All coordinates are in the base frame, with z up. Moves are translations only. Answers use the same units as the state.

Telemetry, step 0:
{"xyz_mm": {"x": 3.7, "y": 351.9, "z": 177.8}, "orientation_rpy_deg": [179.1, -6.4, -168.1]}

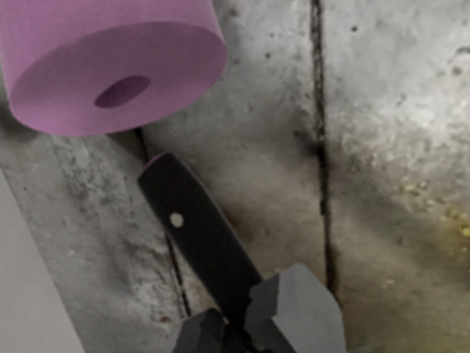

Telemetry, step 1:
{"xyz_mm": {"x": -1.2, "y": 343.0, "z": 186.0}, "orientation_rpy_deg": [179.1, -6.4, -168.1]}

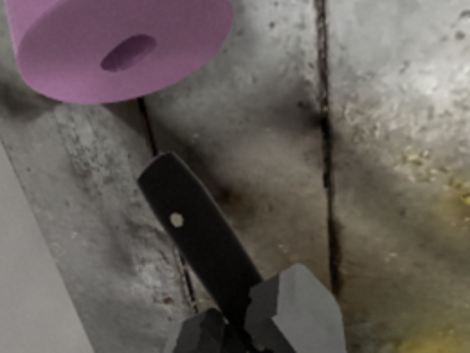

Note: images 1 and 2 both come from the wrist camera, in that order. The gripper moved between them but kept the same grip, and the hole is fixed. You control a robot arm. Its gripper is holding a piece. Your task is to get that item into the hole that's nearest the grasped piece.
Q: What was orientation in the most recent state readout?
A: [179.1, -6.4, -168.1]
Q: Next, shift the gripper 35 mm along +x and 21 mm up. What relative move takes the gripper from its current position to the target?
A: {"x": 35.0, "y": 0.0, "z": 21.0}
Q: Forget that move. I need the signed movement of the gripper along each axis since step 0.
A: {"x": -4.9, "y": -8.9, "z": 8.2}
